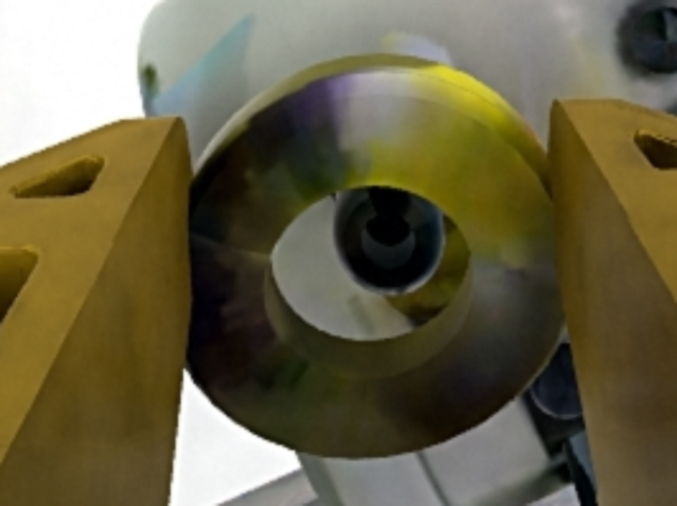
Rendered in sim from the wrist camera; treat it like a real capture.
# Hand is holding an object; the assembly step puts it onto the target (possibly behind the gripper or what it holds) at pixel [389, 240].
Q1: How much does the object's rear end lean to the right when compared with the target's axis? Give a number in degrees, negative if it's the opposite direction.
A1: 1
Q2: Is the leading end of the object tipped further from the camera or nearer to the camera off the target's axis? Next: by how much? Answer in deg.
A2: 11° nearer
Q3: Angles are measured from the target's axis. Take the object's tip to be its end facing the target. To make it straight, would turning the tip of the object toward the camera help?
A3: No
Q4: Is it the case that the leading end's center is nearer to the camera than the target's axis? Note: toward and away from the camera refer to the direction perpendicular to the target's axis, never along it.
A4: Yes
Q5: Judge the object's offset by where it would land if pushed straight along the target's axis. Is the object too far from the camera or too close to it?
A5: Too close to the camera, by 3.5 mm.
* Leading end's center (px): (365, 245)
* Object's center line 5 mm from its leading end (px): (366, 280)
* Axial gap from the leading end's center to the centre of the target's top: 10.5 mm
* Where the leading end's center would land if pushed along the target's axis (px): (366, 204)
